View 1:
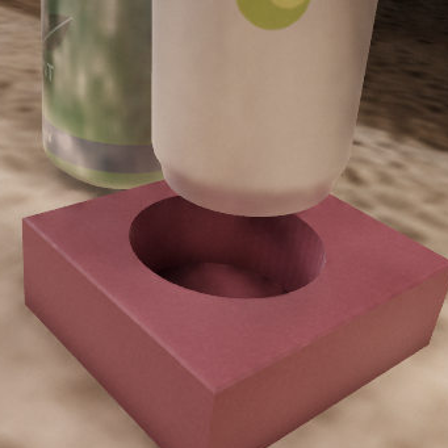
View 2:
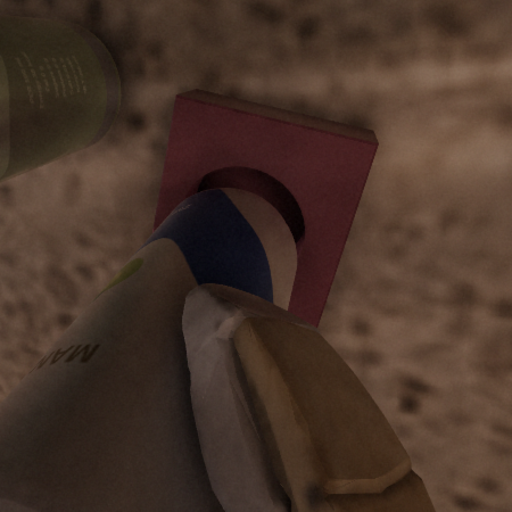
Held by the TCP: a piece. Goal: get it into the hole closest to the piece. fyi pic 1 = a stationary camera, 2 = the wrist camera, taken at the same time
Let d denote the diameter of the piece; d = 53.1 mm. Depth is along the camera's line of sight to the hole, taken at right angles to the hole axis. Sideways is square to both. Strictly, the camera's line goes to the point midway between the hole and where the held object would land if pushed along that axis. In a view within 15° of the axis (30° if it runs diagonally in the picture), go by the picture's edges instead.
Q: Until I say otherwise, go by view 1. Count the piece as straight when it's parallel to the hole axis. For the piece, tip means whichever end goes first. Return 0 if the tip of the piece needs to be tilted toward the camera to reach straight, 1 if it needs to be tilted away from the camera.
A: 0
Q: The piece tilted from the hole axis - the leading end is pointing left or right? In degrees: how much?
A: 3° right
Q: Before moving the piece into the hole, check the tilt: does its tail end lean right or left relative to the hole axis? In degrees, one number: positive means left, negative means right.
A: 3
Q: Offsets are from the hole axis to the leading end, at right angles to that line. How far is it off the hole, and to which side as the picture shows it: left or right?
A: 2.8 mm to the right
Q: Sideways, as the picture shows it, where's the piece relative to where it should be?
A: Too far right
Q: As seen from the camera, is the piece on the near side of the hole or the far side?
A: far
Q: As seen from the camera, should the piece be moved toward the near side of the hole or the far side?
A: near
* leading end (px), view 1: [248, 173]
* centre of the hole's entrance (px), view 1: [228, 239]
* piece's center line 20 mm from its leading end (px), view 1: [254, 105]
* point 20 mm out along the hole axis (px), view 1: [237, 178]
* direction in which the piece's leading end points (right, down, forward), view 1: [-0.05, 0.83, 0.55]
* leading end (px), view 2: [233, 241]
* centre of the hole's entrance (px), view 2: [239, 228]
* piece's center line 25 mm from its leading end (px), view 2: [216, 273]
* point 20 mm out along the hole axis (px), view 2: [229, 246]
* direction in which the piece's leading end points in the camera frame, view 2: [0.30, -0.34, 0.89]
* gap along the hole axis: 21.3 mm
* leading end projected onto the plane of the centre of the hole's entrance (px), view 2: [243, 223]
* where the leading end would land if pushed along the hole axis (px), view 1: [237, 238]
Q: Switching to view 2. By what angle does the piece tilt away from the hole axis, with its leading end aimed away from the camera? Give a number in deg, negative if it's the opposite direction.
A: -4
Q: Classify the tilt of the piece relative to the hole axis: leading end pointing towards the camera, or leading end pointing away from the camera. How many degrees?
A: 4° towards
